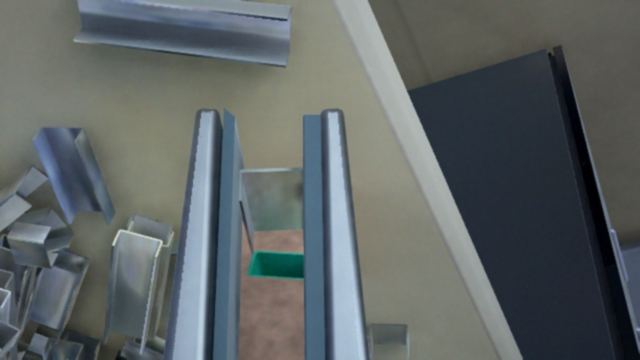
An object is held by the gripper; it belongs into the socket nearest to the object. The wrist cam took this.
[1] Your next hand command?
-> Tilt the object's back end 26.5° away from the camera, pivoting on its leading end. Twist it 9.8° clockwise, as seen from its back end. Move the object 3 mm away from the camera. Then push it straight in.
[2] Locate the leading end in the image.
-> (278, 240)
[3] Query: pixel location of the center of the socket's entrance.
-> (281, 265)
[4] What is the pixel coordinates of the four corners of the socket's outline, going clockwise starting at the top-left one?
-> (256, 252), (310, 255), (306, 278), (250, 274)
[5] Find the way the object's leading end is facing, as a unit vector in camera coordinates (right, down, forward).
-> [-0.02, 0.38, 0.93]
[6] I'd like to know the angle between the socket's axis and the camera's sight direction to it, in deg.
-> 41.8°
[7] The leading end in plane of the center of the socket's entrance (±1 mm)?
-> No
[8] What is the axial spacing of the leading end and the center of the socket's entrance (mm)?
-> 12 mm
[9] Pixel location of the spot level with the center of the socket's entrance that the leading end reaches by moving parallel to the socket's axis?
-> (283, 273)
